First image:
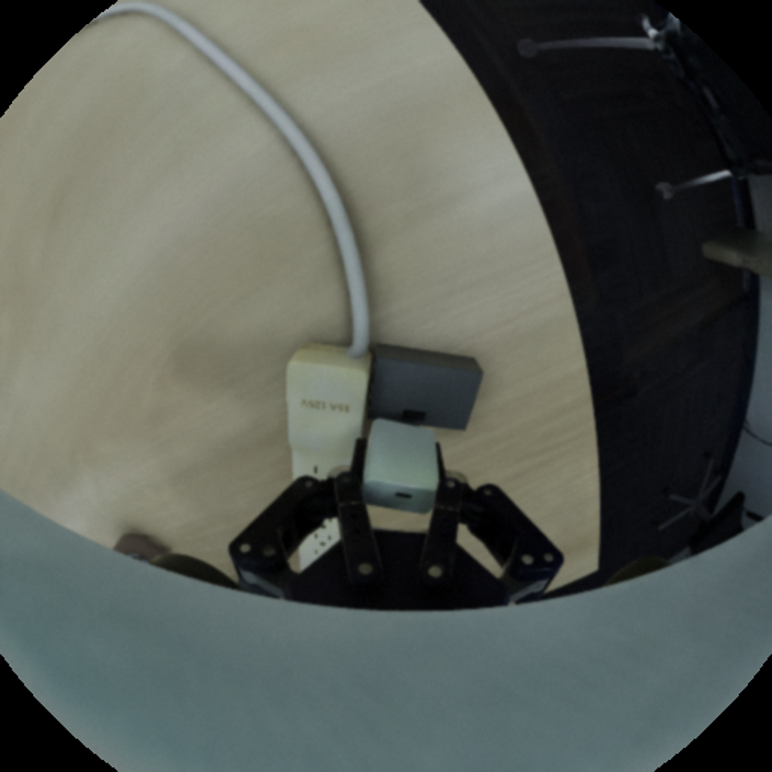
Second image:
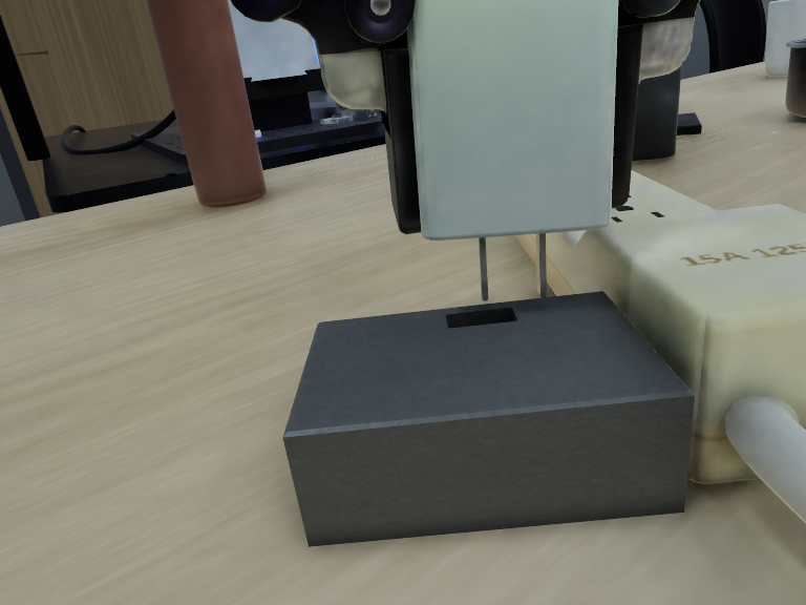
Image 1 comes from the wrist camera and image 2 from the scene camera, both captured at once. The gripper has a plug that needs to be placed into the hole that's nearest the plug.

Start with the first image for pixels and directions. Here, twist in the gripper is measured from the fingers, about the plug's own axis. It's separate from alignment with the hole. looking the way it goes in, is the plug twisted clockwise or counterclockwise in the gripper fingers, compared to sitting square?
clockwise

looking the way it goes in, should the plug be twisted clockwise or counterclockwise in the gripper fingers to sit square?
counterclockwise

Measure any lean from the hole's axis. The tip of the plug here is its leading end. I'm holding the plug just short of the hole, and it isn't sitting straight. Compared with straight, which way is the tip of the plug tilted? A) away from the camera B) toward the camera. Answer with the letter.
B

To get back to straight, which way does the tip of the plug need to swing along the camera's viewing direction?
Away from the camera

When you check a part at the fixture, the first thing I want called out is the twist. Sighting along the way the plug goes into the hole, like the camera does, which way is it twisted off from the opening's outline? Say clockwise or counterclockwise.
clockwise

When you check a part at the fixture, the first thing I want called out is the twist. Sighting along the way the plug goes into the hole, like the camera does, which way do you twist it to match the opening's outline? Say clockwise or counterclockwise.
counterclockwise

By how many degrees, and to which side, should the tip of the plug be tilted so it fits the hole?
2° to the left

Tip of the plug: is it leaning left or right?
Right.

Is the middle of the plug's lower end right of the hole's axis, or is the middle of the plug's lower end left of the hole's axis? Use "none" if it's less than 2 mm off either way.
Left

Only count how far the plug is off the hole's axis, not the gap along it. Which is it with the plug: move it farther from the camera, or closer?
Move it closer to the camera, 1.1 mm.

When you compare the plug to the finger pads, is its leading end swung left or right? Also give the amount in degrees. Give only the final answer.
Right, 1 deg

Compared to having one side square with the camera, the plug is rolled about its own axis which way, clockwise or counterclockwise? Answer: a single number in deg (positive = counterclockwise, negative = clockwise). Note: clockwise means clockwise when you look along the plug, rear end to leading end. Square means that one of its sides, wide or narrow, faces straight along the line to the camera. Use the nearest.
-16
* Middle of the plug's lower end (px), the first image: (401, 420)
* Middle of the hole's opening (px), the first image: (414, 415)
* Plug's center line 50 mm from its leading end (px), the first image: (401, 479)
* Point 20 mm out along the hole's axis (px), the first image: (416, 433)
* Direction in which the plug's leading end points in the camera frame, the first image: [0.04, -0.54, 0.84]
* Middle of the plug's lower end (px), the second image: (513, 295)
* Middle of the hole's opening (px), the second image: (480, 317)
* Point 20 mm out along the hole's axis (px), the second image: (474, 230)
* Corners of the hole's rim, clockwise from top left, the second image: (445, 314), (512, 307), (518, 320), (448, 328)
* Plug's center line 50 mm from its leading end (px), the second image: (503, 55)
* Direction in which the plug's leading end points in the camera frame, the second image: [0.10, 0.95, 0.30]
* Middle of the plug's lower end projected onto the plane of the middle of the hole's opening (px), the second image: (513, 308)
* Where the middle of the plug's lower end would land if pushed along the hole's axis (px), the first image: (401, 418)
